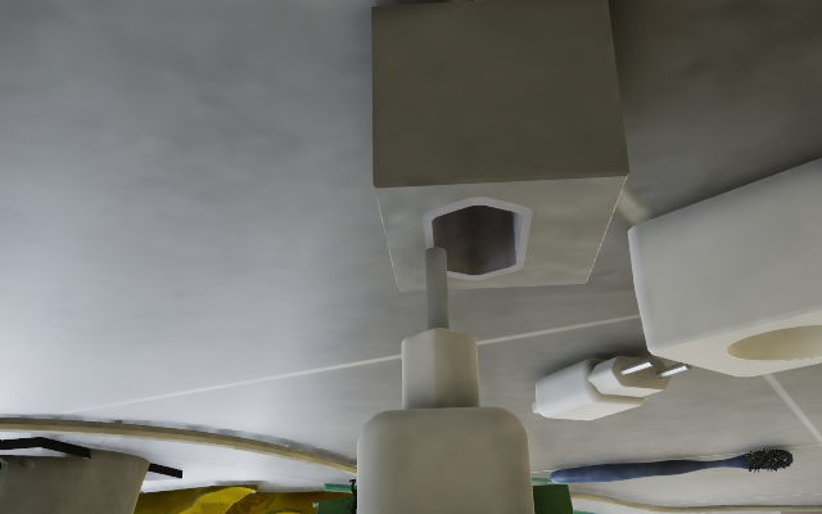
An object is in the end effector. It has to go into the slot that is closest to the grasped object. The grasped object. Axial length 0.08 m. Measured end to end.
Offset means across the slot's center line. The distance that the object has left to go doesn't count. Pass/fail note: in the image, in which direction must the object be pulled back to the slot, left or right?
Right
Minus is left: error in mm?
-7.7 mm
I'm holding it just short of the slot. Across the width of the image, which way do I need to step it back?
To the right.
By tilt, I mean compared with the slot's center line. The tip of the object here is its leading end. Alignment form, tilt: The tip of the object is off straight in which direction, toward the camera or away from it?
The tip is off straight by 6° away from the camera.
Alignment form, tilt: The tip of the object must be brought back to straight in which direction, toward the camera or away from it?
The tip must be brought back 6° toward the camera.
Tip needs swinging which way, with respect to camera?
Toward the camera.
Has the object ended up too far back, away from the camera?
Yes
